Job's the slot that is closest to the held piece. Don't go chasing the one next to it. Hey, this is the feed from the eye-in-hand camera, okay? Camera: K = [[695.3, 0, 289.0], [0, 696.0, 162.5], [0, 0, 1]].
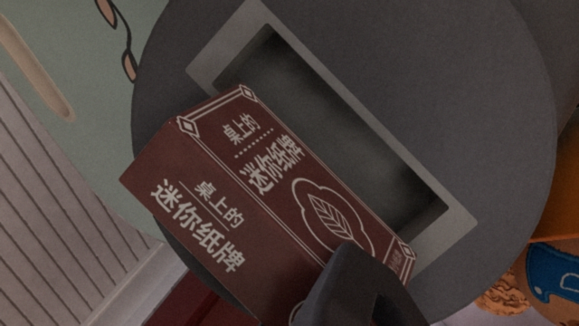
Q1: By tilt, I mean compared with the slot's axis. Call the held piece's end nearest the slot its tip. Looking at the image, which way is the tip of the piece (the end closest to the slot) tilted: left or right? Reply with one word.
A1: right
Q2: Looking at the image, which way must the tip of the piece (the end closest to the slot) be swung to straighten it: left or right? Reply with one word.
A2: left
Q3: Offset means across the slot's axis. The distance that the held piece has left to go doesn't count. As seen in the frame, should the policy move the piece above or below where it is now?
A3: Above
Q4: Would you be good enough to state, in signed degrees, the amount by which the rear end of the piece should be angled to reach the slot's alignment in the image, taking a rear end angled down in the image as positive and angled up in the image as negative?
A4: -2.8°
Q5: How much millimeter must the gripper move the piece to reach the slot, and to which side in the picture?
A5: 5.0 mm to the right
